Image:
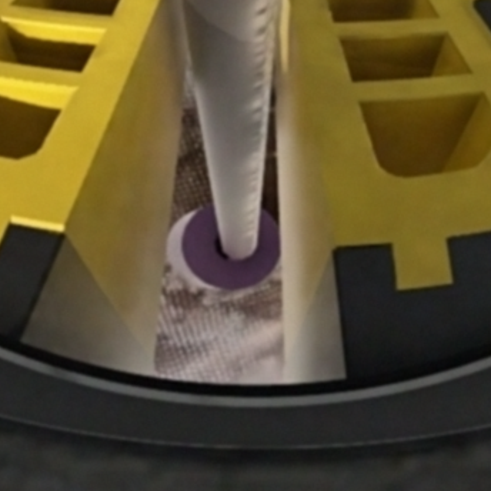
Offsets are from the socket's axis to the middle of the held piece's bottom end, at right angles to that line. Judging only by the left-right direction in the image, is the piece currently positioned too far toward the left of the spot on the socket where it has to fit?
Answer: No
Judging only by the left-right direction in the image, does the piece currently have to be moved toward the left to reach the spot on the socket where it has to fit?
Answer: Yes
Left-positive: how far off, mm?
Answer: -1.8 mm
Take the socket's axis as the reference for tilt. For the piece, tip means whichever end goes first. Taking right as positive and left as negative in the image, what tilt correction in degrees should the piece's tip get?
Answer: -12°
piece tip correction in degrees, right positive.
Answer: -12
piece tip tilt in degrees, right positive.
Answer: 12
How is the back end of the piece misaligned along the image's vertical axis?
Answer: Tilted up
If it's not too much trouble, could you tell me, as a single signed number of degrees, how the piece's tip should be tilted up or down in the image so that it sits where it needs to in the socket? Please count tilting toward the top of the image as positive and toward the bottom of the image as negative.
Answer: +7°
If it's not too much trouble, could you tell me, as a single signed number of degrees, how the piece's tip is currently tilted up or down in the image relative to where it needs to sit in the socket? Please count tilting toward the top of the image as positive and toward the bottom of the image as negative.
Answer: -7°
